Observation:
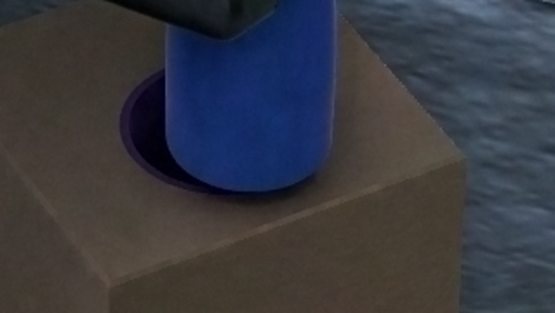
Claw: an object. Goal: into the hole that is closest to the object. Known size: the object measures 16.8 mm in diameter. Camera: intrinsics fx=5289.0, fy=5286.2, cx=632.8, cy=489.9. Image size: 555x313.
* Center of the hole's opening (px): x=224, y=124
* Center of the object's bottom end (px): x=249, y=136
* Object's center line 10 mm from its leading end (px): x=250, y=61
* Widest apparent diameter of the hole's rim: 192 px
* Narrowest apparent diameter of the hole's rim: 125 px
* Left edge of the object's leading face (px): x=165, y=134
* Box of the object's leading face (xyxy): [165, 81, 332, 192]
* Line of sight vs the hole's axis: 49°
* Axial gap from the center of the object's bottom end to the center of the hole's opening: 2 mm
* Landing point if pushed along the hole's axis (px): x=248, y=155

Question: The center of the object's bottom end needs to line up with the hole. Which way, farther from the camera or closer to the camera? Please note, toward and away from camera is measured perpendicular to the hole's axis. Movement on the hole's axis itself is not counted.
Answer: Farther

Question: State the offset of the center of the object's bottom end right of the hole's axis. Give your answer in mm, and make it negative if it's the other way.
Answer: +2

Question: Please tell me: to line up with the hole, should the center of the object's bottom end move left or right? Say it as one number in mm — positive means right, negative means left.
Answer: -2

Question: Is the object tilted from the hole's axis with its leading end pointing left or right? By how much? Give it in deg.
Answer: 0°

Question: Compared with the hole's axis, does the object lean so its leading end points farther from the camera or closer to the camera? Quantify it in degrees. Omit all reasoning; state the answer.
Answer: Farther, 1°
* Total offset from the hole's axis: 5 mm
